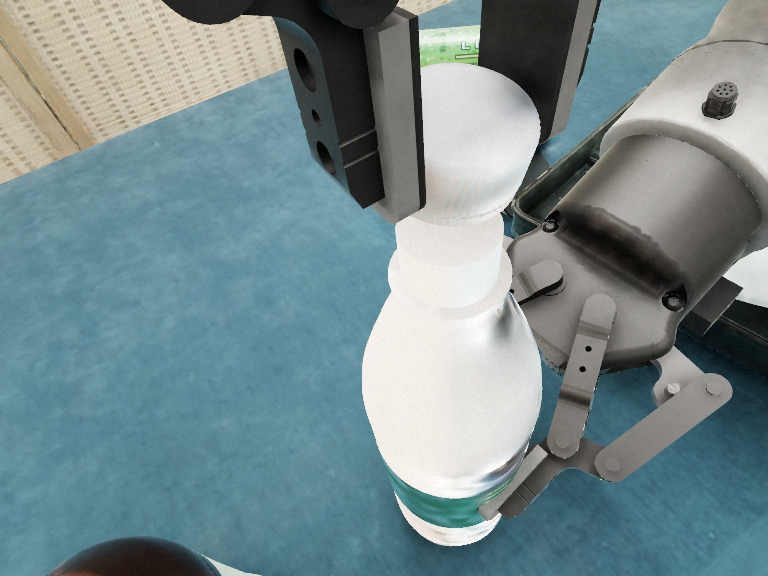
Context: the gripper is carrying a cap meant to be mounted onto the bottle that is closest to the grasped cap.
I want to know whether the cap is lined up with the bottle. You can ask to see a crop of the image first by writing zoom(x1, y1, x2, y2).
zoom(290, 70, 600, 380)
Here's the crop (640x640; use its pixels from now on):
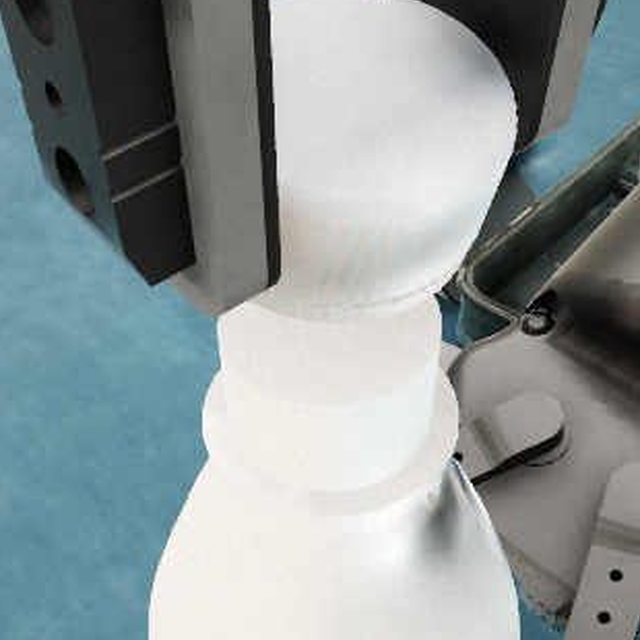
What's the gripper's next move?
Tilt the cap's top 8° left and 8° away from the camera, pivoting on its leading end. Move the cap 8.9 mm towards the camera. Then push it straight on.
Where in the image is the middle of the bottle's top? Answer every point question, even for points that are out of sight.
(327, 320)
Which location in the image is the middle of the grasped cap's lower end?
(325, 209)
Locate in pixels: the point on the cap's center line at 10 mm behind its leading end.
(339, 140)
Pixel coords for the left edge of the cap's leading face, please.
(181, 200)
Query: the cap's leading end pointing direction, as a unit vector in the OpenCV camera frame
[-0.02, 0.49, 0.87]
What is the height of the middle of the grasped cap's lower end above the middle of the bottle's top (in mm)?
8.6
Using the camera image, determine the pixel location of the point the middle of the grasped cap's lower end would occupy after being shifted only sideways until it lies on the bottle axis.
(327, 262)
